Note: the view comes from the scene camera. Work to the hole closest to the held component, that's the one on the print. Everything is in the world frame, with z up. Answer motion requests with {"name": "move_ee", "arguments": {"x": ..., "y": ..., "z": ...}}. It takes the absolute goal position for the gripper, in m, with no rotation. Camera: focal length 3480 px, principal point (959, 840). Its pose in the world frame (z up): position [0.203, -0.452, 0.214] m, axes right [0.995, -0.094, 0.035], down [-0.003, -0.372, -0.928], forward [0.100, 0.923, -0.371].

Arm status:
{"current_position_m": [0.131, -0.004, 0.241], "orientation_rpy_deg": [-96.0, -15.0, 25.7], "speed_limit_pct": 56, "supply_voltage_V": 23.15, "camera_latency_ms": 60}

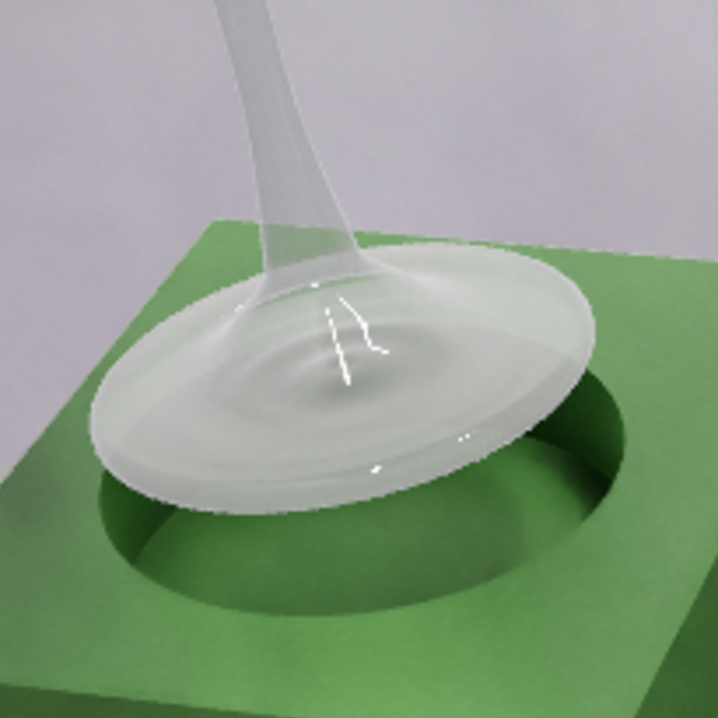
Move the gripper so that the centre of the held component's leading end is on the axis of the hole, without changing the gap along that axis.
{"name": "move_ee", "arguments": {"x": 0.131, "y": -0.005, "z": 0.241}}

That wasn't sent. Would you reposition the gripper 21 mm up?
{"name": "move_ee", "arguments": {"x": 0.131, "y": -0.004, "z": 0.262}}
